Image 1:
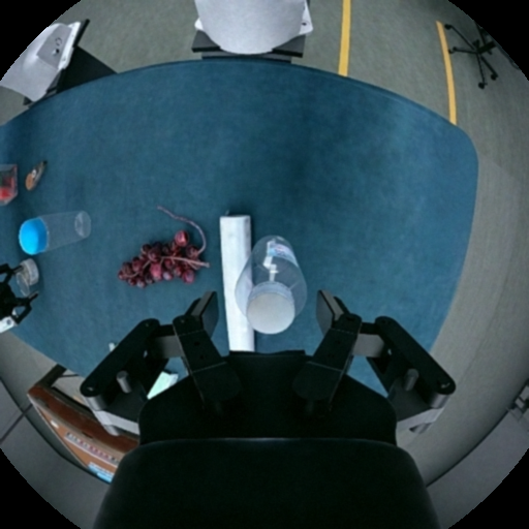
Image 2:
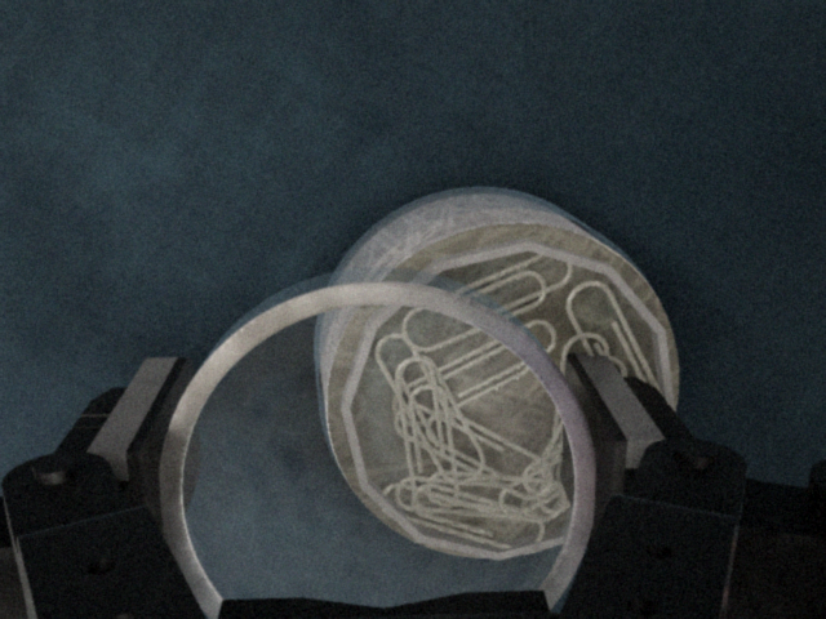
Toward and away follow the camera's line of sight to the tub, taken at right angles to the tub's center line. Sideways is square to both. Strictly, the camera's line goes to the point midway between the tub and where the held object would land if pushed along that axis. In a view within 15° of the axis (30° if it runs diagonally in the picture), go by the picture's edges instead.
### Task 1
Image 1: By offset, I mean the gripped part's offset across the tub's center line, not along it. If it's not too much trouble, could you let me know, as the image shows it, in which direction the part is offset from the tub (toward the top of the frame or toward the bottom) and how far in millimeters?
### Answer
Toward the bottom of the frame, 20 mm
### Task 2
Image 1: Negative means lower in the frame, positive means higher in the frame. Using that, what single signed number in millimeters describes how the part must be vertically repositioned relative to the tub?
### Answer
+20 mm
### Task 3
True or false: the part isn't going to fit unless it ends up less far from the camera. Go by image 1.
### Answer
False
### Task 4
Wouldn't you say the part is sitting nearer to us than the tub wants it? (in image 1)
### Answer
Yes
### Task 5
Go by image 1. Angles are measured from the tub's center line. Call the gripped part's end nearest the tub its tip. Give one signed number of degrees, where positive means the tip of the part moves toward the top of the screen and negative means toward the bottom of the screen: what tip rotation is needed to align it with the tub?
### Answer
-5.9
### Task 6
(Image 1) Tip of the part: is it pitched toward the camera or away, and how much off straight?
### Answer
Toward, 2.4°
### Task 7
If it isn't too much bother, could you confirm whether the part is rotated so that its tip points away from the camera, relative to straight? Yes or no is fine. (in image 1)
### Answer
No
